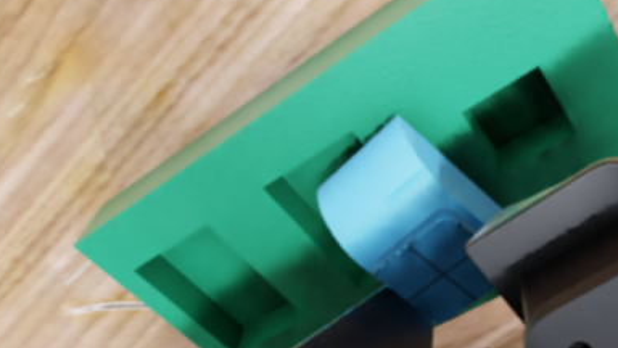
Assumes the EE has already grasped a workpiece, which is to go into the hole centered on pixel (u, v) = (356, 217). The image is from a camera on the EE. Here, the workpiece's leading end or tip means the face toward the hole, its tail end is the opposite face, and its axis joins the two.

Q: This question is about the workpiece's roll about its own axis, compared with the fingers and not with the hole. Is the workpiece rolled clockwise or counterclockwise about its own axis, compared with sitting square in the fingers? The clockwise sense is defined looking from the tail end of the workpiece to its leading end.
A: counterclockwise

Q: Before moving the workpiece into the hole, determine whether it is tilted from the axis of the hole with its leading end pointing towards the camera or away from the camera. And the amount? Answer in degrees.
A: 0°

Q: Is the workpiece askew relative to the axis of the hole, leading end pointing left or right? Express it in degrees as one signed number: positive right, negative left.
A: -1

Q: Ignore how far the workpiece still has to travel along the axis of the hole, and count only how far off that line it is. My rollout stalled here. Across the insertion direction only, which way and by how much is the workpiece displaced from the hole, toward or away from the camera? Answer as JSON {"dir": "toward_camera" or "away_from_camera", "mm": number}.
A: {"dir": "toward_camera", "mm": 13}

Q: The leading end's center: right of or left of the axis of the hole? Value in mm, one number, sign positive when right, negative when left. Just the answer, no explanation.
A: 18

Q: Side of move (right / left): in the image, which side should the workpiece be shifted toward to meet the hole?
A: Left

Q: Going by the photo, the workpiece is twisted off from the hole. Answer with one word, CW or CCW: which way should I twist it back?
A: CW

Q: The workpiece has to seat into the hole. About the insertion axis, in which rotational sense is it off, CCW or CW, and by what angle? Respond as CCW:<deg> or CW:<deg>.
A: CCW:11

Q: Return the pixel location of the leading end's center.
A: (417, 204)

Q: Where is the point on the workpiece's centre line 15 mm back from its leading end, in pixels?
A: (420, 236)

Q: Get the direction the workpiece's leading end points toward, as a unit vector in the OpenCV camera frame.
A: [-0.01, -0.55, 0.83]

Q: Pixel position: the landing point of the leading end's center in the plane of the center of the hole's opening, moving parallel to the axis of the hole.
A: (416, 183)
